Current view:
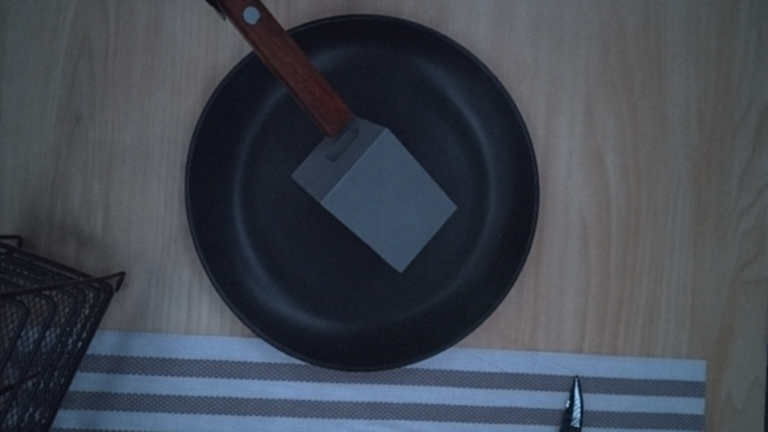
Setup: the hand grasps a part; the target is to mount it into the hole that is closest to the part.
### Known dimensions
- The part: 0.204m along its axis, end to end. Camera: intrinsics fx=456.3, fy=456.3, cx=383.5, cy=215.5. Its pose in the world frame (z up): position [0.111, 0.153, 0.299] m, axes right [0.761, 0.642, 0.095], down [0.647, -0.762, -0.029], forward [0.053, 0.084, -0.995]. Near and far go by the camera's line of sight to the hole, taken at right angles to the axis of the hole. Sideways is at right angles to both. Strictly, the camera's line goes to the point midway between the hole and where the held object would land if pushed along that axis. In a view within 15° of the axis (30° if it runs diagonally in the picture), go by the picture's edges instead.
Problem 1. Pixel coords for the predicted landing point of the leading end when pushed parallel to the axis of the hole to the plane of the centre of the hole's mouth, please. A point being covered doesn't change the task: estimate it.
(345, 131)

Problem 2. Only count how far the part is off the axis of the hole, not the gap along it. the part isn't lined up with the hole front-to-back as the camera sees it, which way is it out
back, away from the camera

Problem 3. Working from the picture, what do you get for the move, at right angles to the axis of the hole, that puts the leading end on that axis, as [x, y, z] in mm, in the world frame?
[4.0, -6.7, 6.5]

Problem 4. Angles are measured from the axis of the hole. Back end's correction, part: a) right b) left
b

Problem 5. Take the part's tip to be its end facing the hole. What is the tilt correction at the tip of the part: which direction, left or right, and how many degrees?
Right, 4°

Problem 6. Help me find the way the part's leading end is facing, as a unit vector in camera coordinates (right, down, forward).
[0.57, 0.65, 0.51]

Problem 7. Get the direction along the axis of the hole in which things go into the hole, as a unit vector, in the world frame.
[0.85, 0.00, -0.52]

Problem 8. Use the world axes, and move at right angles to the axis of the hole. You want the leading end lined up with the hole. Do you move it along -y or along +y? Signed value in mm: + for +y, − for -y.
-6.7

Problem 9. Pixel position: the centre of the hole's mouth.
(342, 144)

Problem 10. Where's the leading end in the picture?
(340, 126)

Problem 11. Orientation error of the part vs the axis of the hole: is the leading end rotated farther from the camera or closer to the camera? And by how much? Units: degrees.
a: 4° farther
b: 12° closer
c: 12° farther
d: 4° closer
d

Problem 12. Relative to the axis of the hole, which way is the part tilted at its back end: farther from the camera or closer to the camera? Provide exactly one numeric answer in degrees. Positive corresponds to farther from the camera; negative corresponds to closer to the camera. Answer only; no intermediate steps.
4

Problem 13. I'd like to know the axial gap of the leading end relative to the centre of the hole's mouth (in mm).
3.6 mm
